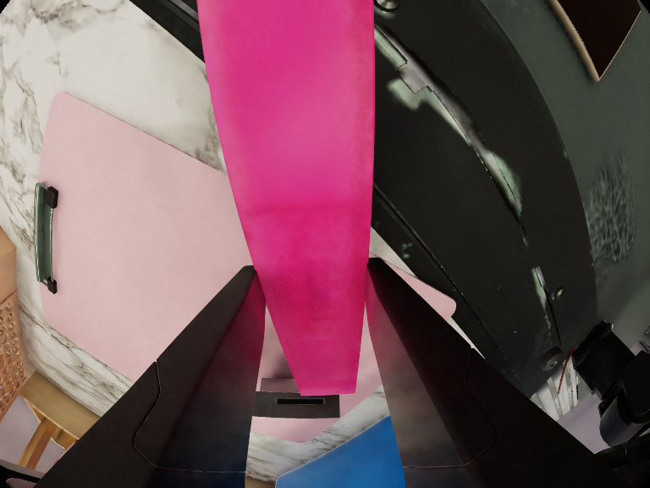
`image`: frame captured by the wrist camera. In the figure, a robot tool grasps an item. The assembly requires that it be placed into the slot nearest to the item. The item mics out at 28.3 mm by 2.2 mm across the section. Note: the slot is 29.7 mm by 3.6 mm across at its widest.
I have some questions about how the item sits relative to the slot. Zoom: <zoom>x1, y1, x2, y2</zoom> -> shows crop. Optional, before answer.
<zoom>210, 248, 450, 488</zoom>
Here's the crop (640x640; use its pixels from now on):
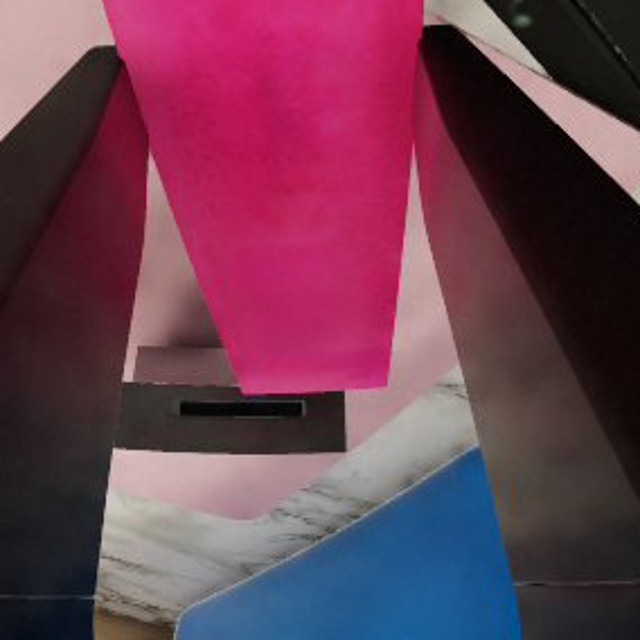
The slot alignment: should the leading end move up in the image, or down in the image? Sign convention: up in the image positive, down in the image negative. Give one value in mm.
-4.5
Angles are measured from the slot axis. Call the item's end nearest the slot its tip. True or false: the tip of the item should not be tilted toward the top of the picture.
False
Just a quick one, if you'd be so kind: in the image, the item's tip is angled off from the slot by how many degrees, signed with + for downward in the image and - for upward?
+17°
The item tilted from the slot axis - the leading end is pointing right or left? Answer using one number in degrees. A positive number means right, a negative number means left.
5
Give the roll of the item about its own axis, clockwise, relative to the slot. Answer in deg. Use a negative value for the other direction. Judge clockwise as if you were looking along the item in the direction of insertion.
-1
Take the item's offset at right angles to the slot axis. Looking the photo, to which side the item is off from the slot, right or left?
Right
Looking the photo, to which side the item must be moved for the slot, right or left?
Left
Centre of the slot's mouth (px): [234, 409]
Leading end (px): [314, 387]
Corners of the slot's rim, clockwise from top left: [164, 398], [305, 400], [305, 416], [164, 415]
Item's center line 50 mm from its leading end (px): [298, 273]
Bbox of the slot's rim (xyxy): [164, 398, 305, 416]
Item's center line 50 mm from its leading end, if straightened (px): [331, 375]
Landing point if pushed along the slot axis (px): [312, 389]
